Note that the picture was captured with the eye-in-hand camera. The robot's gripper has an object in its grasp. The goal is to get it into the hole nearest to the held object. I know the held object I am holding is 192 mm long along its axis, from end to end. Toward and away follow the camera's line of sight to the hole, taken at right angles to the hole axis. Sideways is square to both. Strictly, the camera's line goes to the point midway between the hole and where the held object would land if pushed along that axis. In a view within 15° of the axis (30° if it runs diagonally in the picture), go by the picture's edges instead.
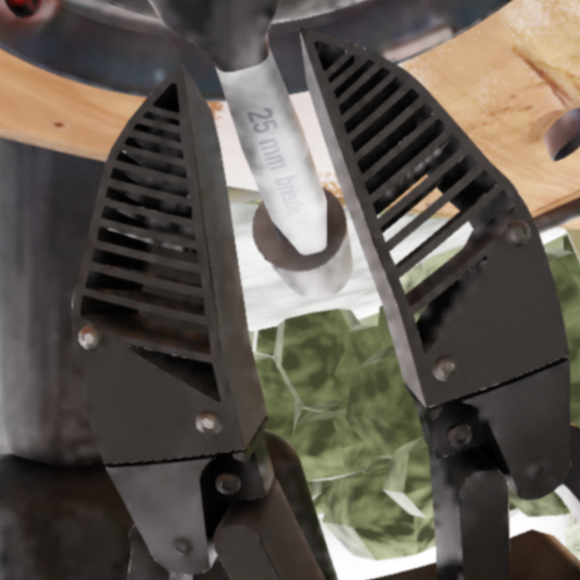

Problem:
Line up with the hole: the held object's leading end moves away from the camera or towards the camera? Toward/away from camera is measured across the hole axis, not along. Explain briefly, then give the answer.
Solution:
Leading end at (311, 244), hole at (298, 225)
Gap along the axis ≈ 3.4 mm
Pushed straight in, it lands at (312, 246)
Its miss has a component of 25.2 px towards the camera
Scale that way ≈ 3.01 px/mm
Offset = 25.2 / 3.01 = 8.4 mm
So: Away

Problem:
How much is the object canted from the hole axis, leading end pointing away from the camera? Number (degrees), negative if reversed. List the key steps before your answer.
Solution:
Leading end at (311, 244)
50 mm back along its center line: (285, 172)
If it were straight, that would be at (289, 193)
The difference has a component of 20.6 px away from the camera
At about 4.07 px/mm, that's 20.6 / 4.07 = 5.1 mm
Its tail end leans asin(5.1 / 50) = 6° that way, so its leading end points towards the camera
So: -6

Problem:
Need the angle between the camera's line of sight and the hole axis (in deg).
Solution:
17 degrees

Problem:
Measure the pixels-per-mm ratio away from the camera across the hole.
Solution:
3.0

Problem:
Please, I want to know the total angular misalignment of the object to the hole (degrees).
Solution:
6 degrees
